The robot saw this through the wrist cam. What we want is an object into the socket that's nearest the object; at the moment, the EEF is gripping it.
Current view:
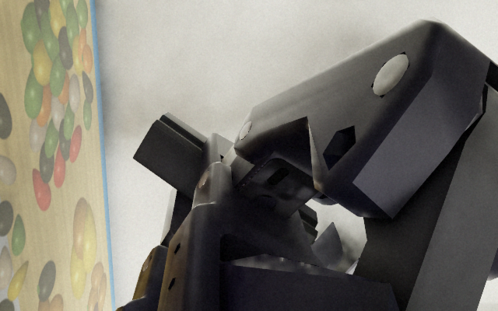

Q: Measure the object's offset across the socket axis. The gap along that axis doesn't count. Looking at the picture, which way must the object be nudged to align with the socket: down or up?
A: Down
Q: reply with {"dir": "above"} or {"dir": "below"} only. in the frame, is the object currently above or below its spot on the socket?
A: {"dir": "above"}
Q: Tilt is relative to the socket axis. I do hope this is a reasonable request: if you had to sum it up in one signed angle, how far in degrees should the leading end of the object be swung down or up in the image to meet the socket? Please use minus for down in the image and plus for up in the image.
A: +3.1°
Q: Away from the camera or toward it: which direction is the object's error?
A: Away from the camera.
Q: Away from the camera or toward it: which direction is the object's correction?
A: Toward the camera.
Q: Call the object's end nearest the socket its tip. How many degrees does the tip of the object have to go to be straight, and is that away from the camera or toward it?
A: 7.5°, away from the camera
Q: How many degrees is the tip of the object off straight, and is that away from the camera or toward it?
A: 7.5°, toward the camera
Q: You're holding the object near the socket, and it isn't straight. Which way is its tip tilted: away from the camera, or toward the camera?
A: toward
